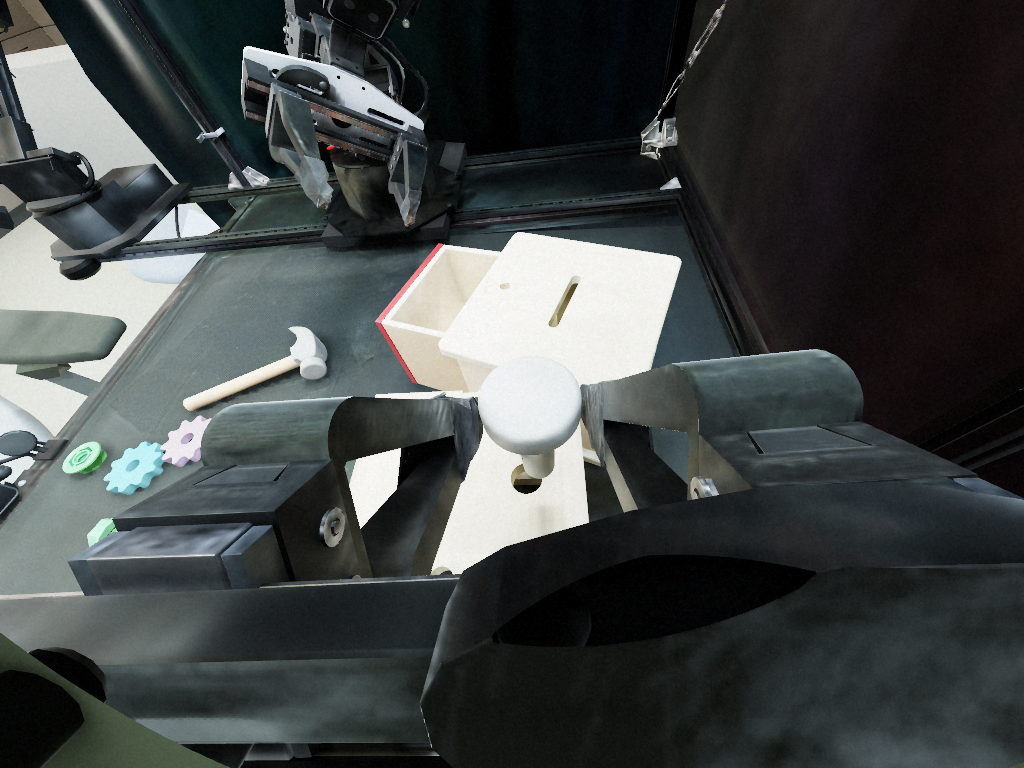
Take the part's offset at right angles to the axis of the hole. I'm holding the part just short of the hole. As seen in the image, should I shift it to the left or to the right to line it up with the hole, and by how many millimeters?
To the left, 7.2 mm
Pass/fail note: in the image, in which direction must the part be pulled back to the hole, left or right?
Left
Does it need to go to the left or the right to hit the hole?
left
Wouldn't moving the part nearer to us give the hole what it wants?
No
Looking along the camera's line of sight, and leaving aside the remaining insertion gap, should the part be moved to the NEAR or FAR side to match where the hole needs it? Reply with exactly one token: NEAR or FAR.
FAR
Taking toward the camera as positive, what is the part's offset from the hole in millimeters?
5.6 mm
